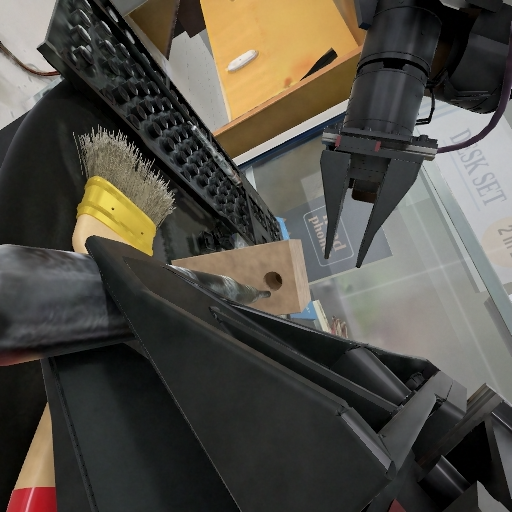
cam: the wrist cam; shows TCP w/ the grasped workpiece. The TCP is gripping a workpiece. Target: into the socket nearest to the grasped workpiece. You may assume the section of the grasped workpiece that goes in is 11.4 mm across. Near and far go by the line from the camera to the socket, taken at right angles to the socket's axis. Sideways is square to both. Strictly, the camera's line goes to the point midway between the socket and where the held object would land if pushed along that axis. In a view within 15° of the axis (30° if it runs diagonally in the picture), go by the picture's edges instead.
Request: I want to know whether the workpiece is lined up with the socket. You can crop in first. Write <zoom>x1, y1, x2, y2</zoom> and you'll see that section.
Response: <zoom>210, 240, 310, 340</zoom>
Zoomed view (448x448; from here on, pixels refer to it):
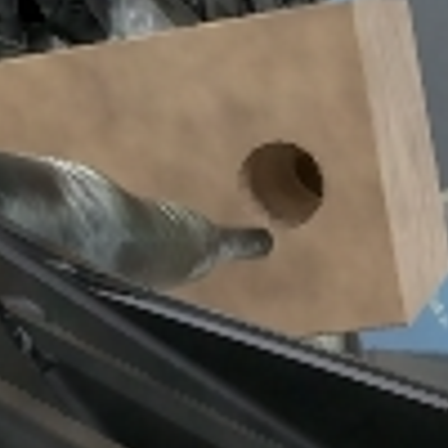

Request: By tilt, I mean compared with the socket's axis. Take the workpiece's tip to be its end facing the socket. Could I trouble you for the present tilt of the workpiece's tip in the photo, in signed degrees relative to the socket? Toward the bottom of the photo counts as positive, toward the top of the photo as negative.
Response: +10°

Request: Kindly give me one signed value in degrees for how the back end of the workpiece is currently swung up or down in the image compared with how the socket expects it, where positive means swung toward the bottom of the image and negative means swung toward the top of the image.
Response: -10°

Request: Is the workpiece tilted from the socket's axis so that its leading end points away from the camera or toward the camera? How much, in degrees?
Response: Toward, 3°

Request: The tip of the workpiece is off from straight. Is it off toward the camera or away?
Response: toward

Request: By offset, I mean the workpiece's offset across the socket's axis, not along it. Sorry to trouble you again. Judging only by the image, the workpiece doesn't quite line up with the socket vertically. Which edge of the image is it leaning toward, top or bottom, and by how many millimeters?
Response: Bottom, 5.4 mm

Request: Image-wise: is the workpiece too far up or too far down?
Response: Too far down
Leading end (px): (258, 242)
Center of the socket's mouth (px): (280, 185)
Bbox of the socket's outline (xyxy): [237, 141, 323, 229]
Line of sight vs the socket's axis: 16°
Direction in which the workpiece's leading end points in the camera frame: [0.41, 0.09, 0.91]
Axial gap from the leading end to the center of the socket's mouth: 14.6 mm
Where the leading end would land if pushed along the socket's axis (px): (284, 226)
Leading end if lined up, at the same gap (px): (253, 199)
